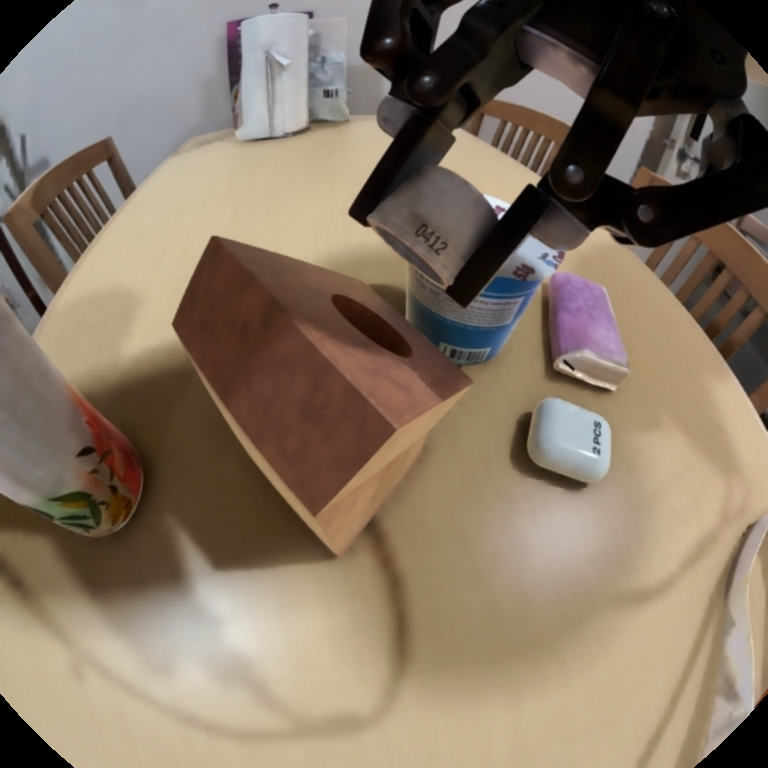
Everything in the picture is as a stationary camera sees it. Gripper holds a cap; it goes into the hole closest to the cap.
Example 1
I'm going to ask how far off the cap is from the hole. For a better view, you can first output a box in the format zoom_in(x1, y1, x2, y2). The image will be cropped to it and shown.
zoom_in(190, 130, 500, 440)
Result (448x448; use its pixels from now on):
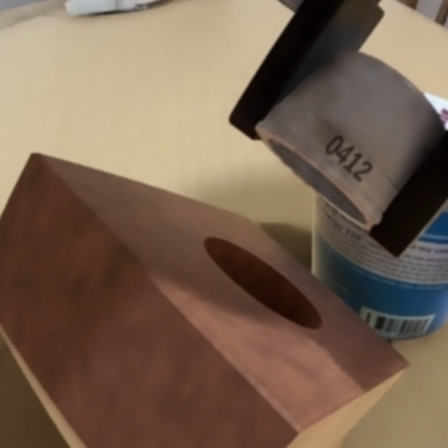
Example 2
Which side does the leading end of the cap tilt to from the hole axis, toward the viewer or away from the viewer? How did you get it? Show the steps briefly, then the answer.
Leading end at [317, 181]
20 mm back along its center line: [381, 111]
If it were straight, that would be at [379, 104]
The difference has a component of 2.6 px away from the viewer
At about 0.88 px/mm, that's 2.6 / 0.88 = 3.0 mm
Its rear end leans asin(3.0 / 20) = 9° that way, so its leading end points toward the viewer
=> toward
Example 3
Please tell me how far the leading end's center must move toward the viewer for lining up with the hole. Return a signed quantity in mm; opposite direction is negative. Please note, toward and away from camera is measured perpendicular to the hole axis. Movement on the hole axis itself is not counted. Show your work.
Leading end at [317, 181], hole at [265, 280]
Gap along the axis ≈ 24.9 mm
Pushed straight in, it lands at [243, 278]
Its miss has a component of 11.4 px toward the viewer
Scale that way ≈ 1.15 px/mm
Offset = 11.4 / 1.15 = 9.9 mm
=> -9.9
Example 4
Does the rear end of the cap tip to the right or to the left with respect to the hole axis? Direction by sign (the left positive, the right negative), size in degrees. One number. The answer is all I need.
-3
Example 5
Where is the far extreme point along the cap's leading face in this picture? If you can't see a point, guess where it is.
[312, 189]
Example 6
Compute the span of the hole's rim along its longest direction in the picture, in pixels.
147
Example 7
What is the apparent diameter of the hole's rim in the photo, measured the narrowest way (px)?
35
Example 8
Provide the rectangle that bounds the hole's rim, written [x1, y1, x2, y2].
[203, 236, 322, 329]
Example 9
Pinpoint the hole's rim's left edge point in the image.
[206, 237]
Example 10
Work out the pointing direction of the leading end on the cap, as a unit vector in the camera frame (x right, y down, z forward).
[-0.65, 0.73, 0.20]
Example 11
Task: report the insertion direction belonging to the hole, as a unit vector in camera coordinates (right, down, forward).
[-0.60, 0.72, 0.35]
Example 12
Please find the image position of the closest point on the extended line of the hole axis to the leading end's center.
[333, 193]
